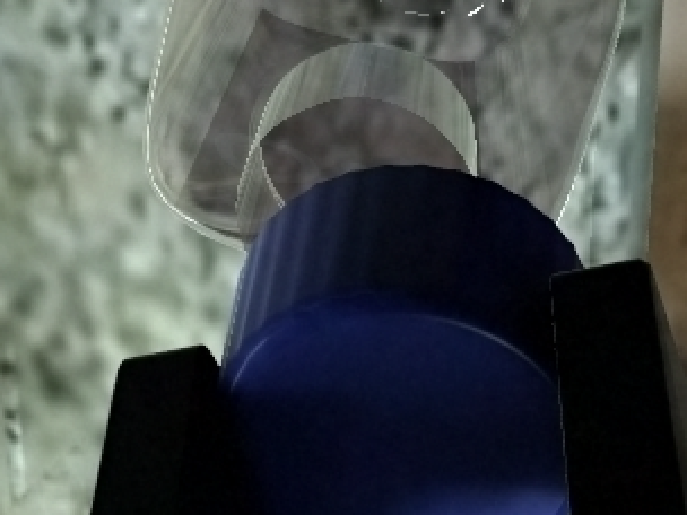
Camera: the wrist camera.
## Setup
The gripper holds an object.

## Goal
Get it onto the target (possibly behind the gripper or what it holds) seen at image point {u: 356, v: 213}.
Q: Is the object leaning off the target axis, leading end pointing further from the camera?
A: no
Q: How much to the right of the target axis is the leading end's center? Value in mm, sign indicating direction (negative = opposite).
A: 6.3
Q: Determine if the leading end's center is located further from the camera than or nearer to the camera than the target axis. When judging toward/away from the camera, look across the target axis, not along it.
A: nearer
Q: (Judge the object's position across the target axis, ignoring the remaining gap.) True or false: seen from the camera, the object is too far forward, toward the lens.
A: True
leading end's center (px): (413,314)
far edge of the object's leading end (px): (399,446)
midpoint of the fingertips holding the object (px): (409,390)
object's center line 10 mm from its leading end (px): (407,392)
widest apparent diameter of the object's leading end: 359 px
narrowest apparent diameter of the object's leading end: 281 px
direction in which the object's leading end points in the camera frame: [0.10, -0.49, 0.86]
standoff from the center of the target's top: 28.1 mm
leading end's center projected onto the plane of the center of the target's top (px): (419,192)
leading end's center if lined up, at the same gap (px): (338,338)
